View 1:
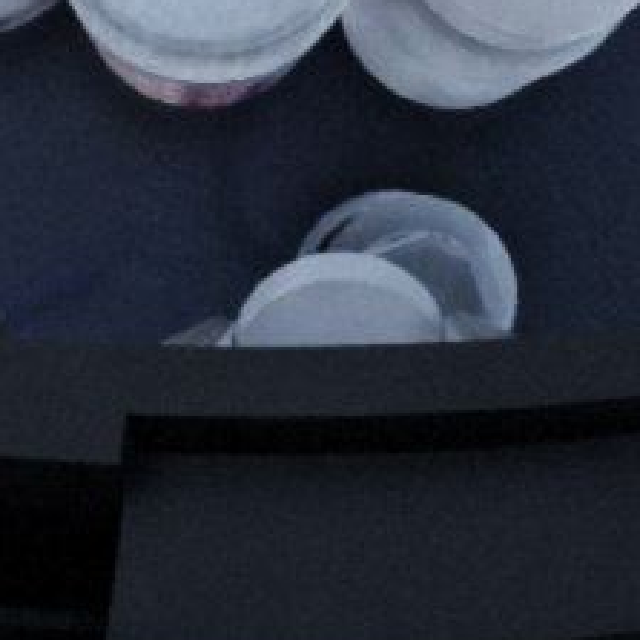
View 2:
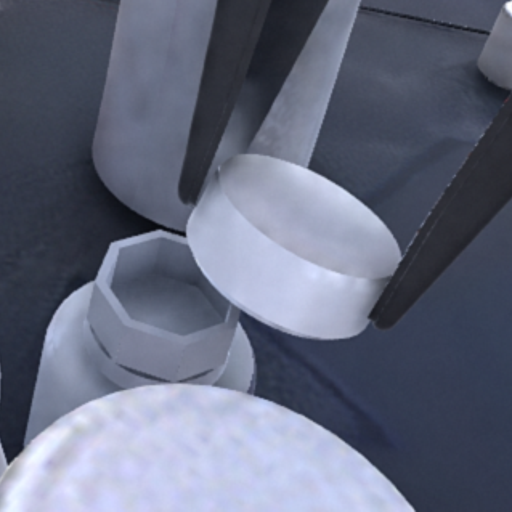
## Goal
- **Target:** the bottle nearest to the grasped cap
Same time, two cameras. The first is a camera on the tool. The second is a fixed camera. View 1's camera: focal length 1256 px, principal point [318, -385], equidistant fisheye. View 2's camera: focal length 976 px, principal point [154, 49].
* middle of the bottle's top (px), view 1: [427, 312]
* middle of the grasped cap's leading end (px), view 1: [340, 343]
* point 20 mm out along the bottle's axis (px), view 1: [456, 332]
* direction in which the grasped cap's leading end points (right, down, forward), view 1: [0.01, 0.17, 0.99]
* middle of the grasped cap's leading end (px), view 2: [273, 275]
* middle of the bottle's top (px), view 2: [171, 283]
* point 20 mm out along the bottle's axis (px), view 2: [201, 173]
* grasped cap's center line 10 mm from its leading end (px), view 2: [306, 216]
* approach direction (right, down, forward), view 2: [-0.19, 0.84, 0.51]
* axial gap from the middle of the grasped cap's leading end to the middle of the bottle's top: 8.2 mm
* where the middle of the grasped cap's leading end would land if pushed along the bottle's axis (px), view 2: [258, 318]
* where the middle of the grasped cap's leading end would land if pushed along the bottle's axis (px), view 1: [333, 334]
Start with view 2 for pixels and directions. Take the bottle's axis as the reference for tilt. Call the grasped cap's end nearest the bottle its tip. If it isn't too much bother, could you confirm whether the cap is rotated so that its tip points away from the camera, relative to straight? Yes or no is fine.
No
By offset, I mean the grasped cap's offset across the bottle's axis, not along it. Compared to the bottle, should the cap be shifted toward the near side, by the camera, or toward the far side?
Toward the far side, 1.0 mm.
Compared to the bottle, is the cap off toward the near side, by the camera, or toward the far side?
Toward the near side, 1.0 mm.
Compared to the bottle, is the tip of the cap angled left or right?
Left.
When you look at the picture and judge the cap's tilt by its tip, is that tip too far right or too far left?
The tip is too far left.
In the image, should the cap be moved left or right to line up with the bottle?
Left
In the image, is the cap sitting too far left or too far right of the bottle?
Right
